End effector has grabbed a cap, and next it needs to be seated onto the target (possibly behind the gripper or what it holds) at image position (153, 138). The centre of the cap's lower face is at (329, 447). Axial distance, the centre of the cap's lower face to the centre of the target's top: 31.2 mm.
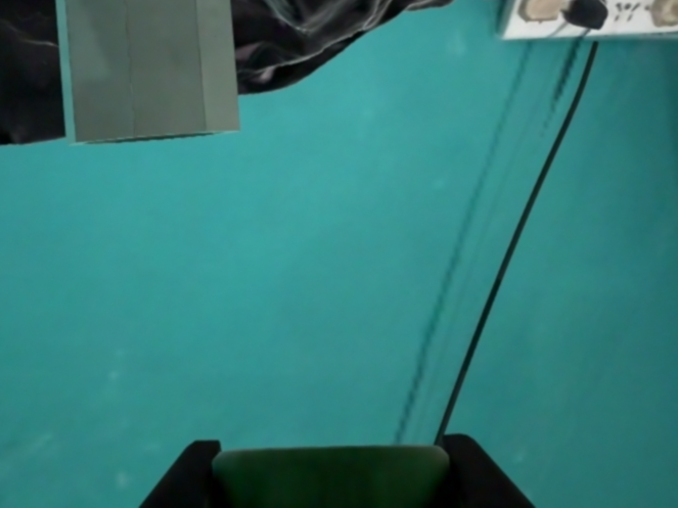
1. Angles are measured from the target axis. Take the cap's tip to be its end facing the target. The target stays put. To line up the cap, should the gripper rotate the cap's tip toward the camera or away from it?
Rotate the tip 15° toward the camera.
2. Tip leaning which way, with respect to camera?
Away from the camera.
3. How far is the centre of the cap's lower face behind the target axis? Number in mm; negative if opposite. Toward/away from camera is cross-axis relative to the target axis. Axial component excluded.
-8.4
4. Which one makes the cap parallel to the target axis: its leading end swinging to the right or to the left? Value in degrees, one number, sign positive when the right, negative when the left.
-5
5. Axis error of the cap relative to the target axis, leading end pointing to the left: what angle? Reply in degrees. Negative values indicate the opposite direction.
-5
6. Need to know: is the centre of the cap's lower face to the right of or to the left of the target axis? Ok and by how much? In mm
Right, 15.0 mm
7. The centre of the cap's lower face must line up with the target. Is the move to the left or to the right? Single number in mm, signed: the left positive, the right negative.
15.0
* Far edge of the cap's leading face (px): (320, 448)
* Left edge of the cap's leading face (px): (210, 449)
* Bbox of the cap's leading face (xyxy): [211, 444, 448, 450]
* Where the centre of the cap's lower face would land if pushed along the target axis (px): (302, 123)
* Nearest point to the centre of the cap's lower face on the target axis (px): (177, 442)
